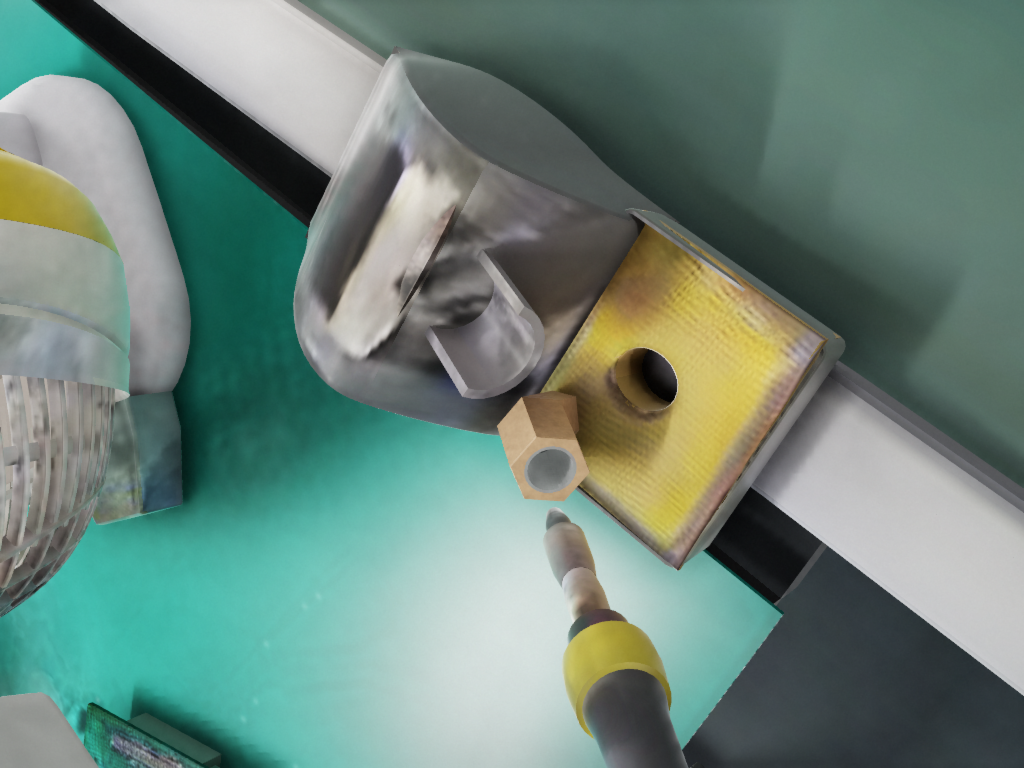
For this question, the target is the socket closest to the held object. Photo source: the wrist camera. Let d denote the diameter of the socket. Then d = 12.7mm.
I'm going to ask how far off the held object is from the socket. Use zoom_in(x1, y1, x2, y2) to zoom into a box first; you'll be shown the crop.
zoom_in(430, 390, 640, 600)
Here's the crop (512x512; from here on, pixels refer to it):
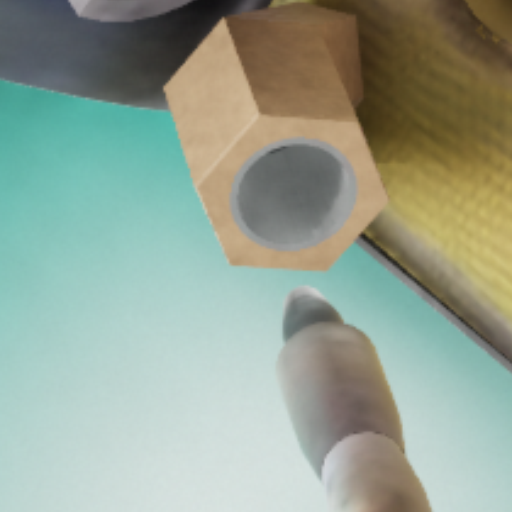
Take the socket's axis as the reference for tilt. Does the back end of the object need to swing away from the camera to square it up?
Yes
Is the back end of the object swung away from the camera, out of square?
No
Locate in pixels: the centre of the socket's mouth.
(293, 194)
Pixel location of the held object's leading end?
(300, 295)
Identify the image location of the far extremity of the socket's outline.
(310, 240)
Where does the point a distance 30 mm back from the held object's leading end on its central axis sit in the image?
(351, 434)
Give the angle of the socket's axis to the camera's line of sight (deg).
31°
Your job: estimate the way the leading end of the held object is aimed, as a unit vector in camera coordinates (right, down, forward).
[-0.13, -0.35, 0.93]
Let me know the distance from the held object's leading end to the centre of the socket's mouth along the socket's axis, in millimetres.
19.7 mm
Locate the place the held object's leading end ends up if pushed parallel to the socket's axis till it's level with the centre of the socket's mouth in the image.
(267, 203)
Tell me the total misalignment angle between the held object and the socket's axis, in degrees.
5°
